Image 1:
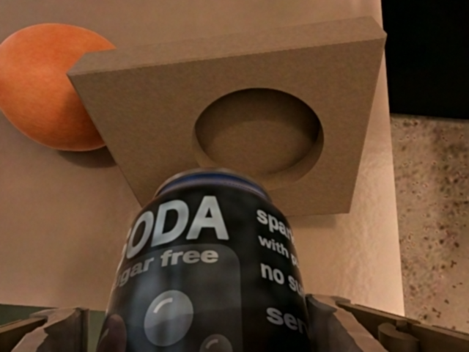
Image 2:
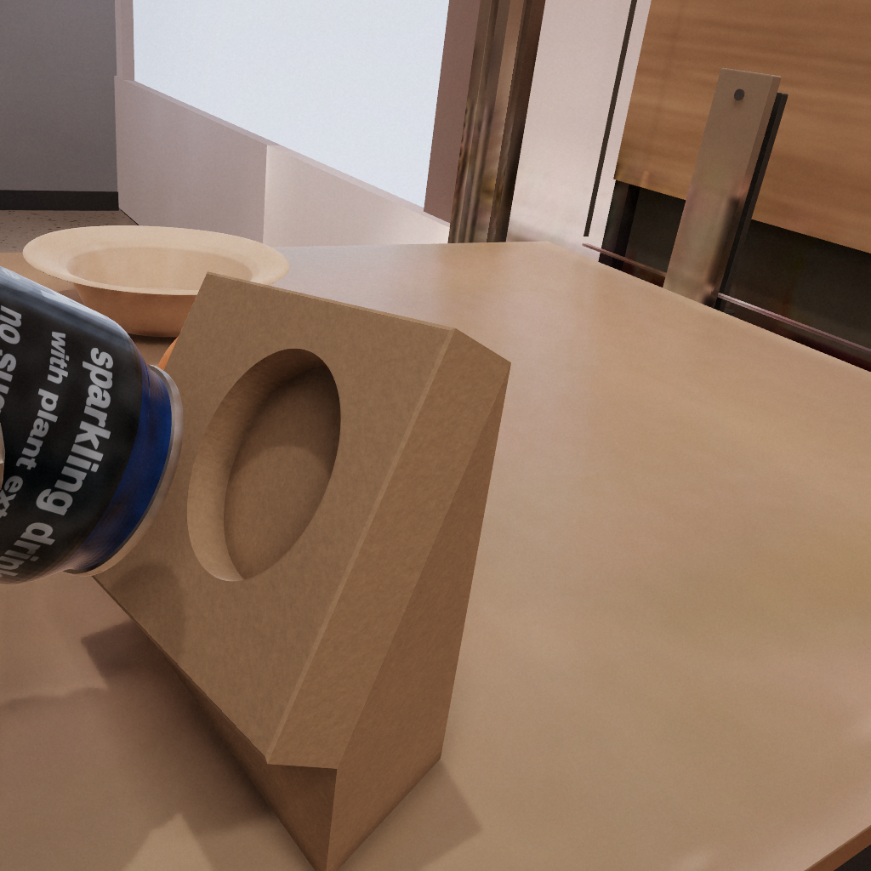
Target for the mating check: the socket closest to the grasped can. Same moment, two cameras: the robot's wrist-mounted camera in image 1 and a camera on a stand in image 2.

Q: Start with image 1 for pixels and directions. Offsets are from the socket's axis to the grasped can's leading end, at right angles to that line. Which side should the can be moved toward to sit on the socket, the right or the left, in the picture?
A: right

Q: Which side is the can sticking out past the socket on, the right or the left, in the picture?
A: left

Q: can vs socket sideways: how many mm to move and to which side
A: 18.0 mm, right

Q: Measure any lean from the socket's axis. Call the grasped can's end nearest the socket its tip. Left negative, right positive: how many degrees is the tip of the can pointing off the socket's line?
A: -3°

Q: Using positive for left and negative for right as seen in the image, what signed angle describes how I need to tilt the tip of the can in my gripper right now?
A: -3°

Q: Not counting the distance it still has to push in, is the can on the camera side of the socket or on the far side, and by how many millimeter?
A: On the far side, 19.3 mm.

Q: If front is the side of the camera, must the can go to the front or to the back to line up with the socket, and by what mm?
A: To the front, 19.3 mm.

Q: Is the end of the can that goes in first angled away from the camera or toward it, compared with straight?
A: away

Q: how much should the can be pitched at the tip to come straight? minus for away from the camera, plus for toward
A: +3°

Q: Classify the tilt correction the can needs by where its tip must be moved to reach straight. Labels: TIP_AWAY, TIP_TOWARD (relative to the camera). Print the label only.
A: TIP_TOWARD
